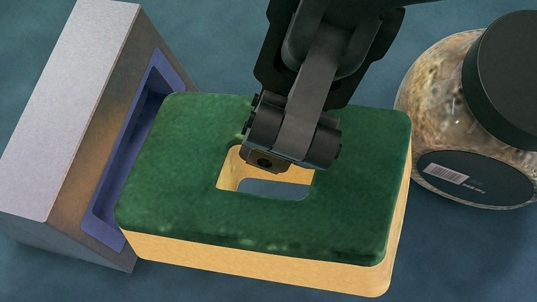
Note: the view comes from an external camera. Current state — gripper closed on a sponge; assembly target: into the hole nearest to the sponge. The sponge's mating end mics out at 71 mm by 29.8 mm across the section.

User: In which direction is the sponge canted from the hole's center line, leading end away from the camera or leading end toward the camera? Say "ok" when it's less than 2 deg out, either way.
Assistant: toward
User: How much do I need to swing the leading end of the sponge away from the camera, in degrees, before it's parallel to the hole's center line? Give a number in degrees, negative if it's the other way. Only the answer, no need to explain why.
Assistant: 3
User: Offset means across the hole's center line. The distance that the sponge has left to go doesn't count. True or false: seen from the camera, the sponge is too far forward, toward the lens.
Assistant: True
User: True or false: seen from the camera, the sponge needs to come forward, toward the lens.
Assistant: False
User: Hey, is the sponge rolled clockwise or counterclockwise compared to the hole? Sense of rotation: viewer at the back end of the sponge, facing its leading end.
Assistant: clockwise
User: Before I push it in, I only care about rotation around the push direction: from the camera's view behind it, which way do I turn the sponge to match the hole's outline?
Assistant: Counterclockwise
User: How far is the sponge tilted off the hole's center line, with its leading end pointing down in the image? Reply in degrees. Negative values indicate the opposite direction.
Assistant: 5
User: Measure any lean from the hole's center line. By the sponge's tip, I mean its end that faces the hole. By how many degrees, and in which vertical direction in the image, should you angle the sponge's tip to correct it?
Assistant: 5° up
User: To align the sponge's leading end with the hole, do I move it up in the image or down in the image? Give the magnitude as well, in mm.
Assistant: up, 7.7 mm
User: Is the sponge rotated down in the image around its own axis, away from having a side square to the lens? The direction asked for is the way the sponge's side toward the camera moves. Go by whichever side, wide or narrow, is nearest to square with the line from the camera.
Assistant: no
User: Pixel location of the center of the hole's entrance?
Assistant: (138, 150)
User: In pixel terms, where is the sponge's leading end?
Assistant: (148, 170)
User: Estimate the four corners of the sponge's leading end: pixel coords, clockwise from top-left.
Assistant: (164, 92), (182, 133), (132, 251), (107, 214)
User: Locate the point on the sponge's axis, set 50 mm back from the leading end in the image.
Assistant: (256, 183)
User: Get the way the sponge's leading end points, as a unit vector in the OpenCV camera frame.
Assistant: [-0.95, -0.11, 0.29]
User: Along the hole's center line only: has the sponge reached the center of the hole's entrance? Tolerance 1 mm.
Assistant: no
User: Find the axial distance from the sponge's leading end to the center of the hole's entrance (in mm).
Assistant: 13.1 mm
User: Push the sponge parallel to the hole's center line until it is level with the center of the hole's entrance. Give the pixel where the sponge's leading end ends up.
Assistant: (123, 164)
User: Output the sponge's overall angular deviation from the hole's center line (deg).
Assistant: 6 deg
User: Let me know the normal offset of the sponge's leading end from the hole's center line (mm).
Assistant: 12.3 mm
